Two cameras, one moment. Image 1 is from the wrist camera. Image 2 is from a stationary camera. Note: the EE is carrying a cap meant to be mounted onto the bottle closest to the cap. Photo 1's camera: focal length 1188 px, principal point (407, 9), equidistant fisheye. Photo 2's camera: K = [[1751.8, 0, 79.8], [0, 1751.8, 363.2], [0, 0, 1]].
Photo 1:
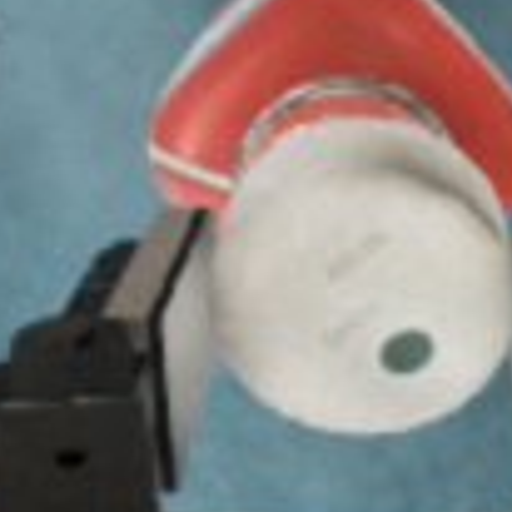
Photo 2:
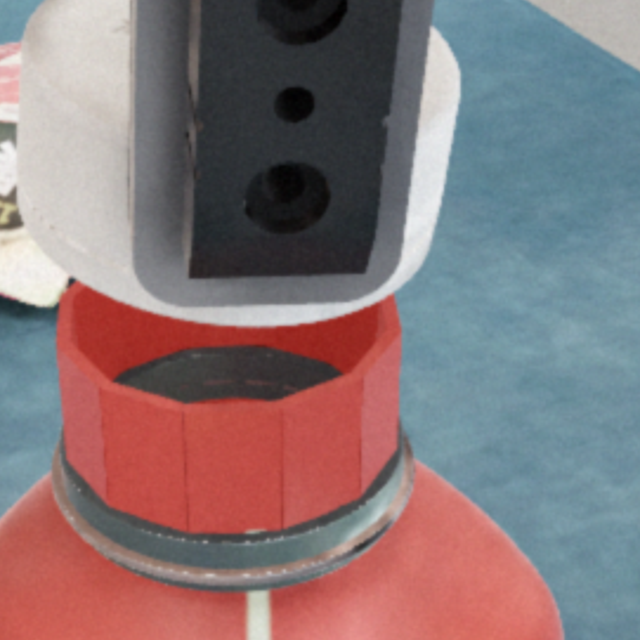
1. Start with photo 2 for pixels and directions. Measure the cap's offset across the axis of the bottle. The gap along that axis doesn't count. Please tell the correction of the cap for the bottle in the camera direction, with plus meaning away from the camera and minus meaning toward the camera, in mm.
-1.6 mm
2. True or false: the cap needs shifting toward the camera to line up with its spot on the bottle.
True
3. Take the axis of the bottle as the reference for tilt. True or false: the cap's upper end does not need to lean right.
true
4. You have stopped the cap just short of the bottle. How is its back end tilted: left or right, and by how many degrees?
Right, 7.4°
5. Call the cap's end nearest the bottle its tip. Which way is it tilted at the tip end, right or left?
left
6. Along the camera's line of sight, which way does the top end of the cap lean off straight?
Toward the camera
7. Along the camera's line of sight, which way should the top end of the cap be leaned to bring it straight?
Away from the camera
